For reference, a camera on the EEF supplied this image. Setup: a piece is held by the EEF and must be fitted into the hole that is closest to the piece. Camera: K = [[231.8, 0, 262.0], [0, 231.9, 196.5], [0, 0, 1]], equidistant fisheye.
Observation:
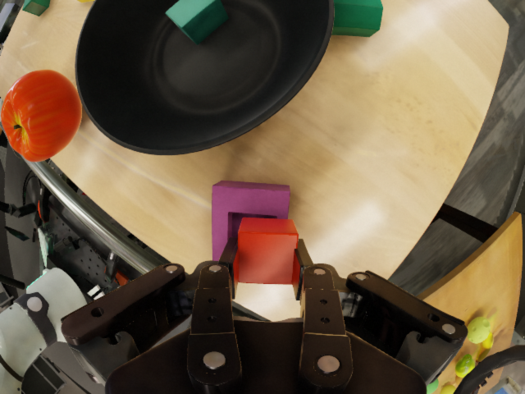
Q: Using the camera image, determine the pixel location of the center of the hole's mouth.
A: (251, 236)
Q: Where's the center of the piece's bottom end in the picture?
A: (266, 241)
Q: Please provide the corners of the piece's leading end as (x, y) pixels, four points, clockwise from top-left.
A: (242, 216), (293, 218), (288, 264), (241, 262)
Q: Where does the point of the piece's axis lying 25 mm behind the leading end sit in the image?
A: (266, 258)
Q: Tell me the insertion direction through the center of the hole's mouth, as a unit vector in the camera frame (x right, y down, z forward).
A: [0.09, -0.21, 0.97]
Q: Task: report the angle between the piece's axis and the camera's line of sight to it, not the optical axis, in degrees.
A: 23 deg
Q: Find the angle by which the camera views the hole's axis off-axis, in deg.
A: 24 deg
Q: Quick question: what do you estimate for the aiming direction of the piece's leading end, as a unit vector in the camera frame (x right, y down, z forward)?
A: [0.01, -0.21, 0.98]
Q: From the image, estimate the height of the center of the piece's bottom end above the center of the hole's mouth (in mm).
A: 7 mm
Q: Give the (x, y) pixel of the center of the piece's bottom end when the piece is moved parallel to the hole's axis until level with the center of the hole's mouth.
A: (267, 237)
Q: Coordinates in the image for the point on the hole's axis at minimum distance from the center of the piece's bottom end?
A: (249, 240)
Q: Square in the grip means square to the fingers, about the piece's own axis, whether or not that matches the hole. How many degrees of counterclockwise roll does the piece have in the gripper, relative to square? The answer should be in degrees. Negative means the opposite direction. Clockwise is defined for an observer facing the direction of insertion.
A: 0
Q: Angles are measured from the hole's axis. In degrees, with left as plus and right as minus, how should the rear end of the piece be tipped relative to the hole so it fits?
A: +5°
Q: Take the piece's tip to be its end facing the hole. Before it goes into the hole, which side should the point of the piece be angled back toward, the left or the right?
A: It should be angled back toward the right.
